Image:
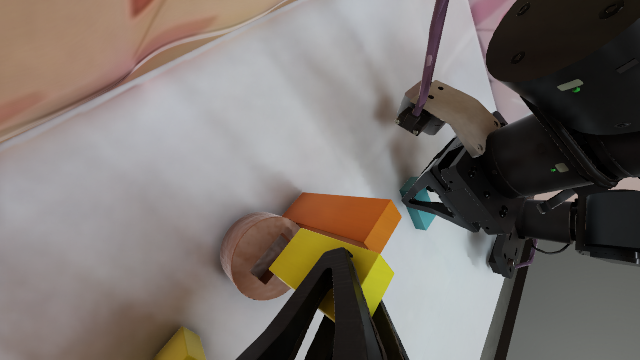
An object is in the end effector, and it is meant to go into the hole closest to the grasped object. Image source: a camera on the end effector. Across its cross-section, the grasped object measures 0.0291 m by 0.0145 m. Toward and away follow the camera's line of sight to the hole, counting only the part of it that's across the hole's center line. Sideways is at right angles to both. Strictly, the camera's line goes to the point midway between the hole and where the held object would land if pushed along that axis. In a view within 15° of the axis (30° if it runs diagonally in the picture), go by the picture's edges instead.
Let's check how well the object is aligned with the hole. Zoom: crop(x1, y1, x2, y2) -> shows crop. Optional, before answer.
crop(180, 120, 400, 340)
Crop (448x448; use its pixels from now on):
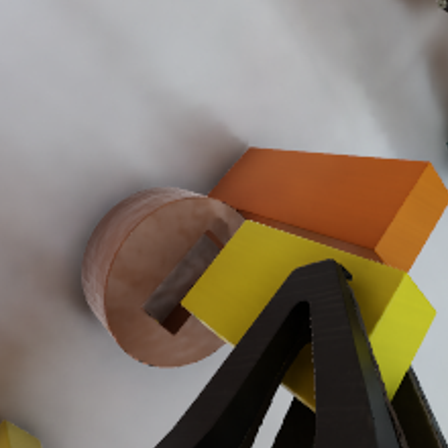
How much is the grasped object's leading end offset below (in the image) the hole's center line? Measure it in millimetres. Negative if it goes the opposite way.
-7
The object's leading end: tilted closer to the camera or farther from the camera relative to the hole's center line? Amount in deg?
1° closer
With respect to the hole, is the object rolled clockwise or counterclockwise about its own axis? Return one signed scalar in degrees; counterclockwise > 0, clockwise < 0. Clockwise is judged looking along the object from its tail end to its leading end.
1
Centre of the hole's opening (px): (191, 281)
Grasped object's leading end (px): (229, 273)
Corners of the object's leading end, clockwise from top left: (246, 218), (273, 248), (212, 331), (178, 302)
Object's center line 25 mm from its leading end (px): (280, 300)
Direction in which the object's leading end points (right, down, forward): [-0.59, -0.01, 0.81]
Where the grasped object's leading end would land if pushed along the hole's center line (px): (202, 258)
